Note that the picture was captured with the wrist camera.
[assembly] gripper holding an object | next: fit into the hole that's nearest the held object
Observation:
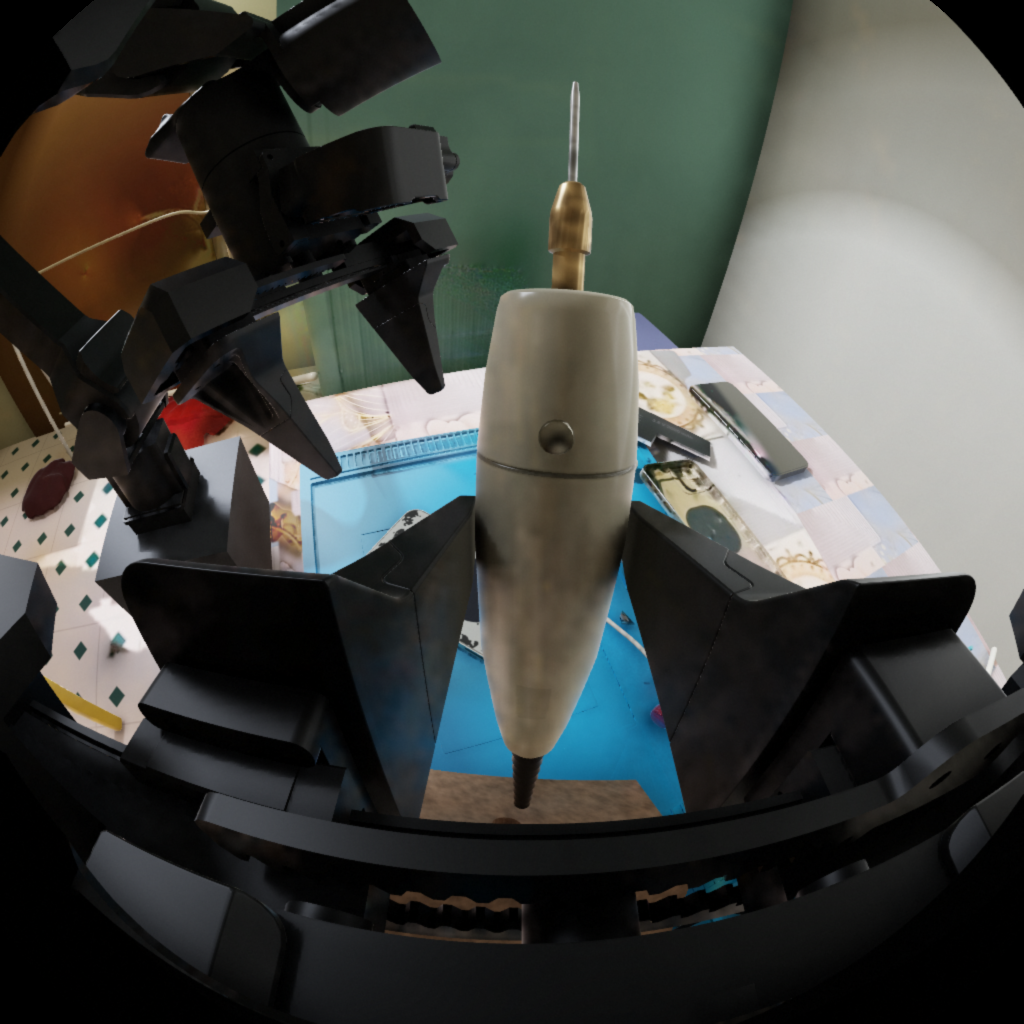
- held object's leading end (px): (521, 802)
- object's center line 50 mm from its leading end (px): (531, 719)
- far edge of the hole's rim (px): (508, 817)
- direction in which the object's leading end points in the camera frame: [-0.05, 0.93, 0.37]
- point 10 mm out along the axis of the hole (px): (509, 804)
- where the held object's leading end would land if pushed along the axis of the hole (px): (519, 816)
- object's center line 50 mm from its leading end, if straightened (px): (539, 684)
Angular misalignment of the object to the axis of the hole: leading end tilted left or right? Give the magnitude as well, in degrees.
right, 1 degree
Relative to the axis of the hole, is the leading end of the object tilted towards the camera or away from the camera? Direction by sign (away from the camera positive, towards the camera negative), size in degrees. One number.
27
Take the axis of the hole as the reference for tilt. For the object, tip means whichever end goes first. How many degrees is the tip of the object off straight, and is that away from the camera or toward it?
27°, away from the camera
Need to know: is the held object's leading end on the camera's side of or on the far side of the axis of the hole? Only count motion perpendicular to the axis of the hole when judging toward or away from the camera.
far side
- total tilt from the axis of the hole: 27 degrees
